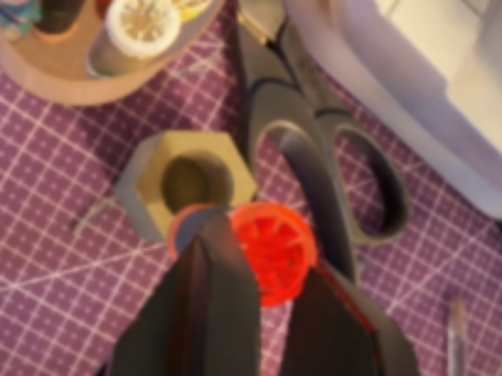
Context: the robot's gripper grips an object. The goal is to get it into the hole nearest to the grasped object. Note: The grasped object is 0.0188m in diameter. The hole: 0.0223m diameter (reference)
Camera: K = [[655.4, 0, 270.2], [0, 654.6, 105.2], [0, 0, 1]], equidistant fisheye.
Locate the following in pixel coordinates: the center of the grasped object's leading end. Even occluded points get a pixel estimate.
[202, 240]
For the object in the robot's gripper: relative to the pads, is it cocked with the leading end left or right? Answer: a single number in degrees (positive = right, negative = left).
+3
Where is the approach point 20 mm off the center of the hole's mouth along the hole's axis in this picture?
[220, 184]
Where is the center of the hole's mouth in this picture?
[197, 186]
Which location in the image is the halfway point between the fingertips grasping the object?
[263, 243]
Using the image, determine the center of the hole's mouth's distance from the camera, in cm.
19.1 cm
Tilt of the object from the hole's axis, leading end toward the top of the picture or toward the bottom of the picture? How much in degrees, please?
0 degrees
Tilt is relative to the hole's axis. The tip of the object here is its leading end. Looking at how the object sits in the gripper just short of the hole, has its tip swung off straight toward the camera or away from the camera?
Its tip has swung 6° away from the camera.
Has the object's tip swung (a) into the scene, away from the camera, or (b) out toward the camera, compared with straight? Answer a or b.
a
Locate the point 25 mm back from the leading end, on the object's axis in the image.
[225, 245]
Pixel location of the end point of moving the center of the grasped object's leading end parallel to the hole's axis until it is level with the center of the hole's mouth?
[179, 237]
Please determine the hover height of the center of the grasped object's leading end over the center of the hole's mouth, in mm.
22 mm
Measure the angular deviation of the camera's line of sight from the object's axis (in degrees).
12 degrees
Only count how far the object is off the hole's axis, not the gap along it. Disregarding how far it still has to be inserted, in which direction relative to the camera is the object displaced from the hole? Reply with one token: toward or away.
toward
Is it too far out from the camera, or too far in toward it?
Too far in toward the camera, 6 mm.
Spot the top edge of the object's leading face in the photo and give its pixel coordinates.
[202, 203]
